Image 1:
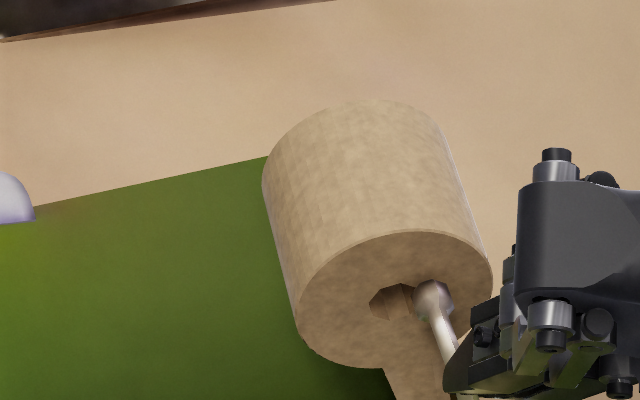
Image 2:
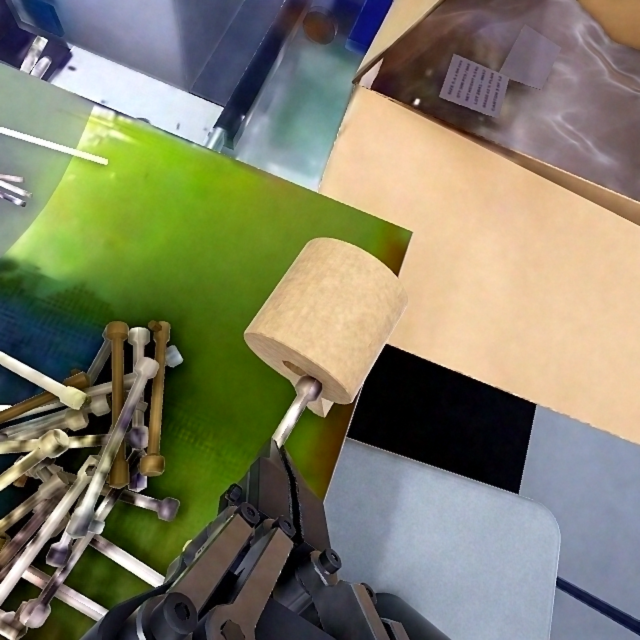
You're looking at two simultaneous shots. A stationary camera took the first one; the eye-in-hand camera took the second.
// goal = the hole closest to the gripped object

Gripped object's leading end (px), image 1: (428, 291)
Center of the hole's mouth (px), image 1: (395, 302)
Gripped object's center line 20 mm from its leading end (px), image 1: (447, 342)
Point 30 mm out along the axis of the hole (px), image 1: (419, 384)
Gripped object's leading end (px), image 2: (313, 380)
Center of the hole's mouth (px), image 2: (296, 369)
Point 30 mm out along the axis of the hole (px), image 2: (258, 429)
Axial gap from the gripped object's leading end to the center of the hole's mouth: 0.8 mm
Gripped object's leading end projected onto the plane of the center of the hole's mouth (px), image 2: (314, 379)
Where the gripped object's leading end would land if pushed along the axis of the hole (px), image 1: (427, 289)
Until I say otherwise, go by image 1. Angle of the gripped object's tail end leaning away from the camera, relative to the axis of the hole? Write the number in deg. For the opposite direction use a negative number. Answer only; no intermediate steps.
-4
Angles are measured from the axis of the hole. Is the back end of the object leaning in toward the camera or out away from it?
toward
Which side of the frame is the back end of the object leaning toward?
Right
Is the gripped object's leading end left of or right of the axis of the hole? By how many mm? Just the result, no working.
Right, 9.6 mm
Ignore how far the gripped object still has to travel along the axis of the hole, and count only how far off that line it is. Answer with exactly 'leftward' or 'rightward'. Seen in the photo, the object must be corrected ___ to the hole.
leftward
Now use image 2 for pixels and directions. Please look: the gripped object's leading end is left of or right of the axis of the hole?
Right
